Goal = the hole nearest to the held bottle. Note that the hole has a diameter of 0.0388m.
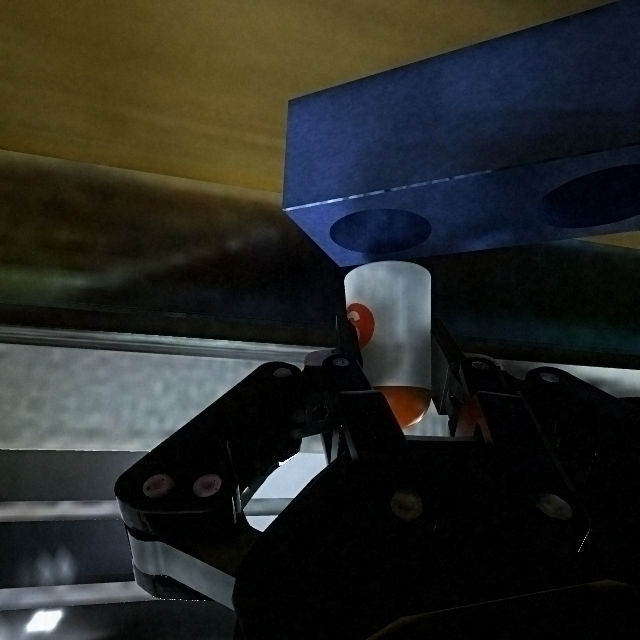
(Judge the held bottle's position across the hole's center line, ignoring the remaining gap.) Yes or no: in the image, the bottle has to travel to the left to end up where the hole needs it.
Yes
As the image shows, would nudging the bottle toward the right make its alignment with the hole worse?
Yes
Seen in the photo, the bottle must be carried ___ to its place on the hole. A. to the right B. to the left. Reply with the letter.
B
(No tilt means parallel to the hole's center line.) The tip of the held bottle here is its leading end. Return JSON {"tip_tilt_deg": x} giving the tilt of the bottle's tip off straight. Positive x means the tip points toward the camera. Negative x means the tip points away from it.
{"tip_tilt_deg": -4}
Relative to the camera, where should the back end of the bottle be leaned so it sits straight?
Away from the camera
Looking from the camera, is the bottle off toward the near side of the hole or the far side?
Far side
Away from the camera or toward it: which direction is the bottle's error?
Away from the camera.
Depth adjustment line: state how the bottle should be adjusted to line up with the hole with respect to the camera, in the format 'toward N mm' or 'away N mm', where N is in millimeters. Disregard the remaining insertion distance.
toward 13.3 mm
